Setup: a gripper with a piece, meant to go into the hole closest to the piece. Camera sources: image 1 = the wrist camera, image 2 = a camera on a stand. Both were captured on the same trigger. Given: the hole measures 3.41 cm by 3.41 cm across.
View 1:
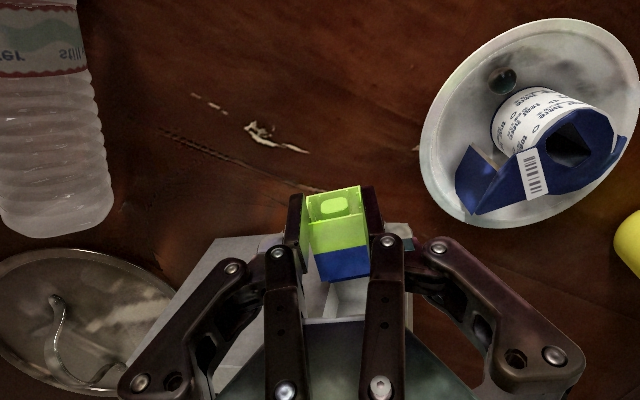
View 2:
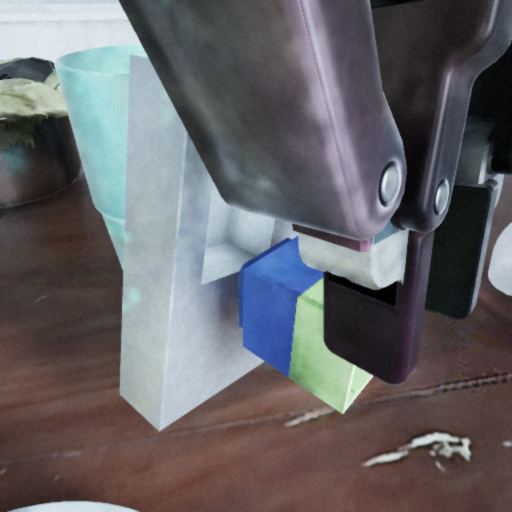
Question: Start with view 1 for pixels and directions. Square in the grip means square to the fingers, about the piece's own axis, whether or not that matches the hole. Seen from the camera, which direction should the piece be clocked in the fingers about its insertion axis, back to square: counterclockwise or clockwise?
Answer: clockwise
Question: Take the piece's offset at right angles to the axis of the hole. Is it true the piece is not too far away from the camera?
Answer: No
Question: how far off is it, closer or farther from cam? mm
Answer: farther, 19.2 mm
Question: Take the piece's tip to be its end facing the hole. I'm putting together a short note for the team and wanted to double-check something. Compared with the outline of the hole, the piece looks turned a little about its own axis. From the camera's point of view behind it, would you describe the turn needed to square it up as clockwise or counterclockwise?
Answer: Clockwise
